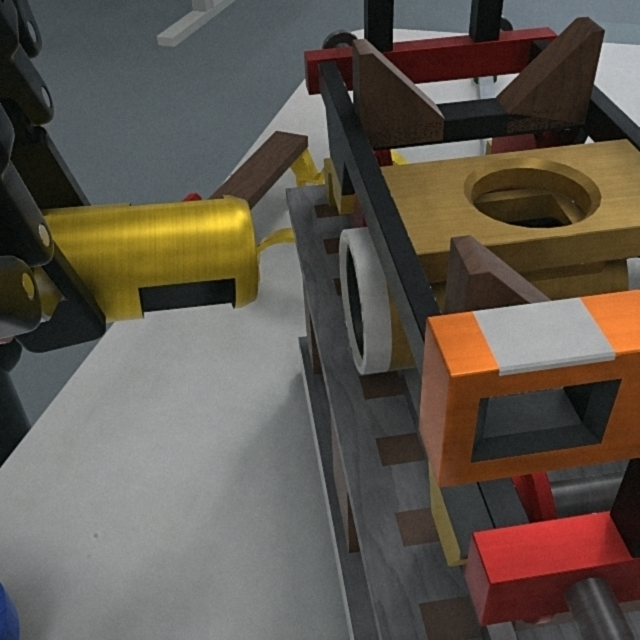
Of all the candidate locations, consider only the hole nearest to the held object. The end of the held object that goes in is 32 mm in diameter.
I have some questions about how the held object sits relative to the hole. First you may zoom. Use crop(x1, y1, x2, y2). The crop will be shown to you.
crop(40, 90, 430, 480)
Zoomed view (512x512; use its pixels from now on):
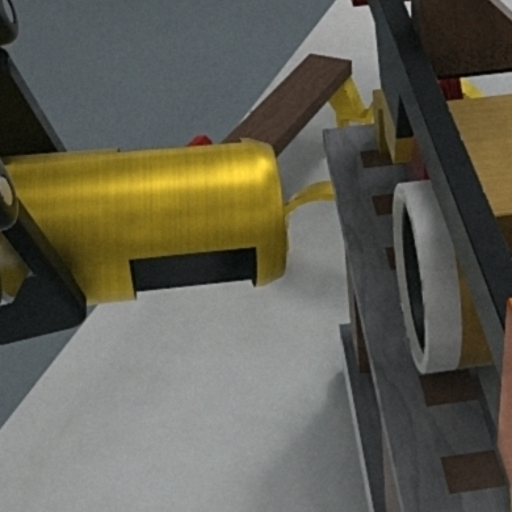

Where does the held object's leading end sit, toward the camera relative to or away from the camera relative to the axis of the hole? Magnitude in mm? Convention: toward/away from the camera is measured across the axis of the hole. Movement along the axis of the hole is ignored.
Unclear from this view: somewhere between 3.0 mm toward and 7.0 mm away. I'd look again from closer, or from another side.

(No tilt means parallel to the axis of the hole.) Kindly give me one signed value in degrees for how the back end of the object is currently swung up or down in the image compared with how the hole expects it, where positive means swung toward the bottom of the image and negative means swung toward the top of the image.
-2°

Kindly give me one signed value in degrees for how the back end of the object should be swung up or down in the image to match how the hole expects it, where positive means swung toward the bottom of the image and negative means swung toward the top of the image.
+2°

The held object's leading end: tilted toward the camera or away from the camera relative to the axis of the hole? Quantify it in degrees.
away, 7°
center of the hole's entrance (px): (410, 278)
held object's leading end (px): (276, 210)
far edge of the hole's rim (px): (400, 275)
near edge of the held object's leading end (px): (284, 206)
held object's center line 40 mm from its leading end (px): (86, 228)
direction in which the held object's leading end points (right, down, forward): [0.97, -0.11, 0.20]
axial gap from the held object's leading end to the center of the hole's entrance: 26.3 mm
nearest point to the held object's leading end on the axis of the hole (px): (288, 295)
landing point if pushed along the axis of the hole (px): (395, 194)
